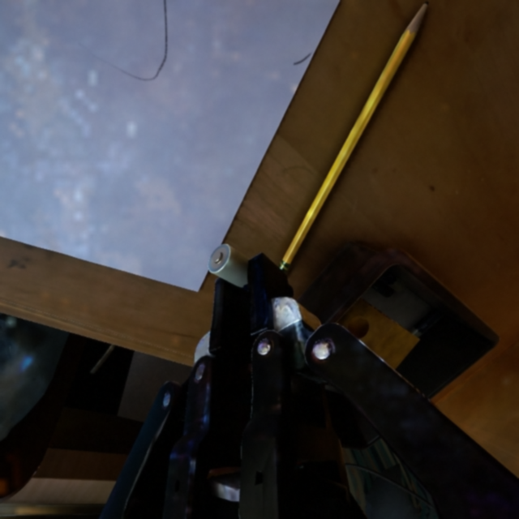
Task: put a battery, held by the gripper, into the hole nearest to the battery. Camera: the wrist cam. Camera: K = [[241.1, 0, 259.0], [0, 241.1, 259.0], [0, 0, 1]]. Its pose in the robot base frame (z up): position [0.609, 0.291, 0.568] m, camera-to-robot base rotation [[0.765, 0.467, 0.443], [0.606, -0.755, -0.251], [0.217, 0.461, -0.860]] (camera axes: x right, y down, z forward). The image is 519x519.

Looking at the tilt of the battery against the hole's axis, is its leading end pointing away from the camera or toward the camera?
away
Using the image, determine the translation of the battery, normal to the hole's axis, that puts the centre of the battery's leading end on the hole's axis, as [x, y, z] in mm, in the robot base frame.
[0.0, 8.0, 5.5]
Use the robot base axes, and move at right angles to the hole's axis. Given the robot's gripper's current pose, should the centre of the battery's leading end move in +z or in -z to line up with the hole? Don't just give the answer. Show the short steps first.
Move down in the image ≈ -5.6 mm, along [0.00, -0.94, 0.34]
Move away from the camera ≈ -7.9 mm, along [0.00, -0.34, -0.94]
z: -5.6 × 0.34 + -7.9 × -0.94 = 5.5 mm
So: +z
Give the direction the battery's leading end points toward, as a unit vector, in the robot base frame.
[0.97, -0.10, -0.23]
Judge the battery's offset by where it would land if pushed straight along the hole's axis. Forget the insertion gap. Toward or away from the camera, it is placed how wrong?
Too far away from the camera
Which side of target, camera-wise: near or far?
Far.
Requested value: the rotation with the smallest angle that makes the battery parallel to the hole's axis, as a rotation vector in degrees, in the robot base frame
[0, -13, 6]
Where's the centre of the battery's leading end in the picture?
(283, 295)
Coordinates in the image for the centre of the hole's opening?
(357, 327)
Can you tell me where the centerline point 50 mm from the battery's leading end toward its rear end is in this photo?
(217, 257)
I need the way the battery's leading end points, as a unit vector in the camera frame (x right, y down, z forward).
[0.63, 0.43, 0.65]
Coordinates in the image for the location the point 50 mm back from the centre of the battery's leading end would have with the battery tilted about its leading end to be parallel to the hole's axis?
(206, 252)
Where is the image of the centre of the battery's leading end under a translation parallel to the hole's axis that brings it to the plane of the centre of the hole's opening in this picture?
(344, 329)
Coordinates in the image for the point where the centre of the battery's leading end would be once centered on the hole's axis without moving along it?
(295, 290)
